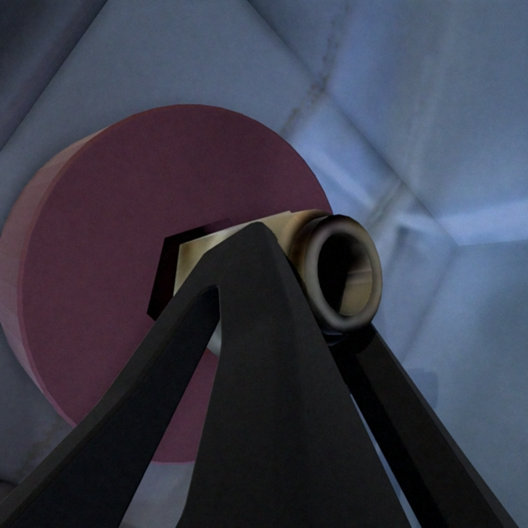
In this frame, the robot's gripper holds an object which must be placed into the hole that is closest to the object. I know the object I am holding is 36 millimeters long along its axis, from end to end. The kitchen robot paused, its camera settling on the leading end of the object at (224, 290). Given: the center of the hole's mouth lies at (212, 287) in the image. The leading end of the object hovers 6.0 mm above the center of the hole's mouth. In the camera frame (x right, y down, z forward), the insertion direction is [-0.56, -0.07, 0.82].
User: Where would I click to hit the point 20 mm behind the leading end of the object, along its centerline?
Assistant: (285, 281)

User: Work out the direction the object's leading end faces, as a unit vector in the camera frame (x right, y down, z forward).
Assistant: [-0.66, 0.12, 0.74]

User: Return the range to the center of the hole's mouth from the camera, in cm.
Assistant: 12.3 cm

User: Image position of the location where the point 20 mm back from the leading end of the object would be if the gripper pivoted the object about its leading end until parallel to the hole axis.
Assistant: (276, 301)

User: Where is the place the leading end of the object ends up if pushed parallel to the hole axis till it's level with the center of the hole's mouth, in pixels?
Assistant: (211, 287)

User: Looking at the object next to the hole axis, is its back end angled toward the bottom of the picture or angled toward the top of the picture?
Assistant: up

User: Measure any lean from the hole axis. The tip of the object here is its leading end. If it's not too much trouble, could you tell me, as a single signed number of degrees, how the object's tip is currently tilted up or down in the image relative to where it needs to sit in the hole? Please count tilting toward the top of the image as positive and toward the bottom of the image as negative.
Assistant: -11.8°

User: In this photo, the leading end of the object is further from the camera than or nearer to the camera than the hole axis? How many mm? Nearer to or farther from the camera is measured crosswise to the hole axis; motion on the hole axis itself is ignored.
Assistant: 0 mm

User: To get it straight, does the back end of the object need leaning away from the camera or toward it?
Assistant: Toward the camera

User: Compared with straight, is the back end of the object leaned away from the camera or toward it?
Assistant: Away from the camera
